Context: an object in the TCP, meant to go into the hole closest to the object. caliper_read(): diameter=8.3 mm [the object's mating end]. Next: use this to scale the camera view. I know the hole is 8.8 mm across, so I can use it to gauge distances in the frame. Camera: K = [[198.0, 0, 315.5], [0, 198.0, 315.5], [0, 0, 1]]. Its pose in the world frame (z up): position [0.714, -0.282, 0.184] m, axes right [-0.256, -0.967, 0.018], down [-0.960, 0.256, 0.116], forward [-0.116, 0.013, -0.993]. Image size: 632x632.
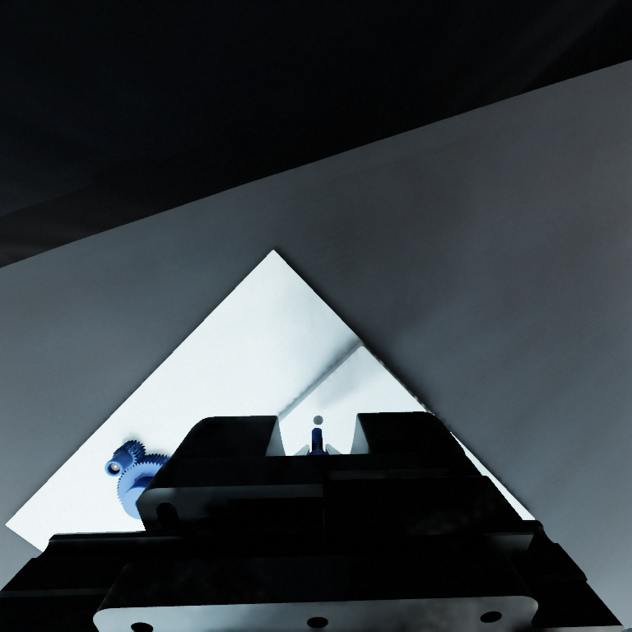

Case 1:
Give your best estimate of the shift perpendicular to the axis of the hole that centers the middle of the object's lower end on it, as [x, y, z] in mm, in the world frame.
[-3.9, -0.7, 0.0]
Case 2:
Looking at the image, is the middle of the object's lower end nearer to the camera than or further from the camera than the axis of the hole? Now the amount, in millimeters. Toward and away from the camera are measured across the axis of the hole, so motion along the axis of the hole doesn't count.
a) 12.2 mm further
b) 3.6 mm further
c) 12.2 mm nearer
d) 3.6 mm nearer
d
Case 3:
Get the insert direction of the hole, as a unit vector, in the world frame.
[0.00, 0.00, -1.00]
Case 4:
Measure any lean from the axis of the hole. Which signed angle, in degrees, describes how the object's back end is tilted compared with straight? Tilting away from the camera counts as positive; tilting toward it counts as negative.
+9°
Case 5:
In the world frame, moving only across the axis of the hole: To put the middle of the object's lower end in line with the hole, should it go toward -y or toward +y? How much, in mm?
0.7 mm -y
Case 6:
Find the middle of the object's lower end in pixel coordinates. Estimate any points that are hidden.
(316, 431)
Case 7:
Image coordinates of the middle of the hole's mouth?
(318, 420)
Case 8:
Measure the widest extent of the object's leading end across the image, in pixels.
11
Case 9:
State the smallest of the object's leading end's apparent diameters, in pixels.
8
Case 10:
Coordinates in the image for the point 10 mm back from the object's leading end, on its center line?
(317, 442)
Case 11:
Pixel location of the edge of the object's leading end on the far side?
(316, 435)
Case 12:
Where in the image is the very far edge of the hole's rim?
(318, 425)
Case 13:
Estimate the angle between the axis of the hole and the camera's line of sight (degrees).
34
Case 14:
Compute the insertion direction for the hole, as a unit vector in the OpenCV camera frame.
[-0.02, -0.12, 0.99]
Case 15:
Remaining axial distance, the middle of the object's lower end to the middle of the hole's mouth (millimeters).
18.8 mm
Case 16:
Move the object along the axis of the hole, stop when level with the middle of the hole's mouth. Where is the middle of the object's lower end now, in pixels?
(316, 416)
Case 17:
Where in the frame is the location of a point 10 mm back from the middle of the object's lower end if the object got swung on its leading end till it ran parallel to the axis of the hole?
(317, 440)
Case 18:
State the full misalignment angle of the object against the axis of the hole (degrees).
9
